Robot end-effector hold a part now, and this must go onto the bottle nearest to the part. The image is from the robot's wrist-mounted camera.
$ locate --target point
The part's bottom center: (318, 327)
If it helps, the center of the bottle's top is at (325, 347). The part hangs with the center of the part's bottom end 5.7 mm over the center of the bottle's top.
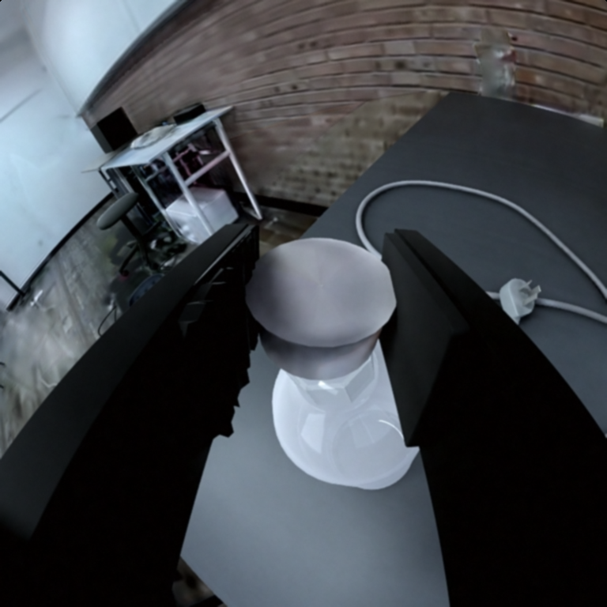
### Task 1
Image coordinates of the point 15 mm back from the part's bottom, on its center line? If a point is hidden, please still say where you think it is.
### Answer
(321, 287)
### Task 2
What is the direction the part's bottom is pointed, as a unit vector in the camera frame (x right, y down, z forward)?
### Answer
[0.00, 0.67, 0.74]
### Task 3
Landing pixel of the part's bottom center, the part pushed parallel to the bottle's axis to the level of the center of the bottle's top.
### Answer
(323, 338)
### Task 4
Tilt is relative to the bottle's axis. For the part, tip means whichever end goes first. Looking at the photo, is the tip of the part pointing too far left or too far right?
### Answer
It's pointing too far left.
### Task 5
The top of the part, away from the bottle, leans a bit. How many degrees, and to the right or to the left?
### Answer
17° to the right
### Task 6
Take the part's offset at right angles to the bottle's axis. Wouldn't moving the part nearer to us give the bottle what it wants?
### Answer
Yes
